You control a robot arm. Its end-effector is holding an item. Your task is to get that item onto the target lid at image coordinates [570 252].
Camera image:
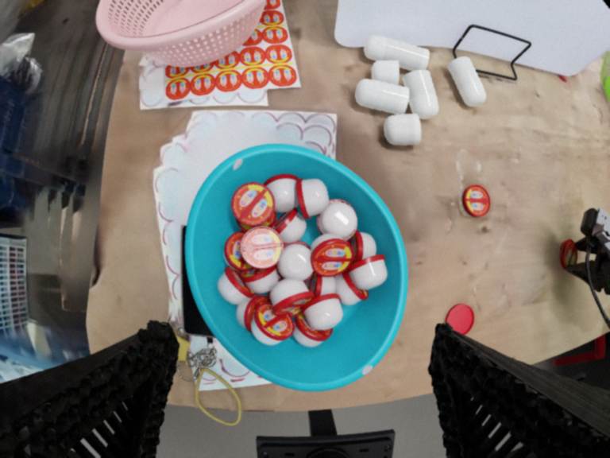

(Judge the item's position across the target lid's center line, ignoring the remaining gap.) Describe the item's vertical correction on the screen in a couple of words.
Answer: Move it up

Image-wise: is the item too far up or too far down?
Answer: Too far down

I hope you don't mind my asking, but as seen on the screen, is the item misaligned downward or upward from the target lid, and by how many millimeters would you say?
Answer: Downward, 7.3 mm

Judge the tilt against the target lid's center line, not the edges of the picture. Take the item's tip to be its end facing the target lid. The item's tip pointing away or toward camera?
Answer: toward

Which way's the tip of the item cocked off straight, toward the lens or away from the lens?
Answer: Toward

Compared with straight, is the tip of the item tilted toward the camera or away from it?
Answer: The tip is tilted 7° toward the camera.

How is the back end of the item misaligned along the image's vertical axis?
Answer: Tilted down

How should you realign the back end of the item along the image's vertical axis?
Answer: Tilt it up
